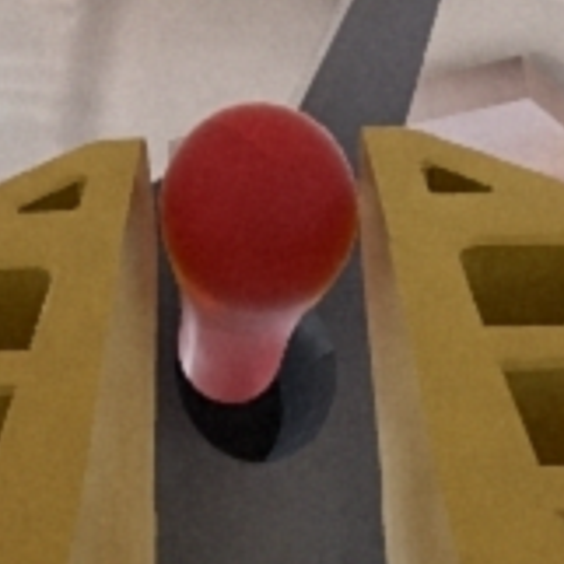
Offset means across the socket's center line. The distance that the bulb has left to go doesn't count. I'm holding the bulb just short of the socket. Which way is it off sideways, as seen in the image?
Left.
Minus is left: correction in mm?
4 mm
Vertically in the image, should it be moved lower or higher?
Lower
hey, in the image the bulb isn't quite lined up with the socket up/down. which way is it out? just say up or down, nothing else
up
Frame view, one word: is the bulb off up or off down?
up
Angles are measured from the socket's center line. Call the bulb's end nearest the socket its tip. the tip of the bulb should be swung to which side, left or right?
left
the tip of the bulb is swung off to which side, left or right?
right
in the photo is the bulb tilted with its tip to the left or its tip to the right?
right
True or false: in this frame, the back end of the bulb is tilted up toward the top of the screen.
True
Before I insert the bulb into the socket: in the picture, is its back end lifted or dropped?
Lifted
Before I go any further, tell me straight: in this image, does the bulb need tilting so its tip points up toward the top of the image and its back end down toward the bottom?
Yes
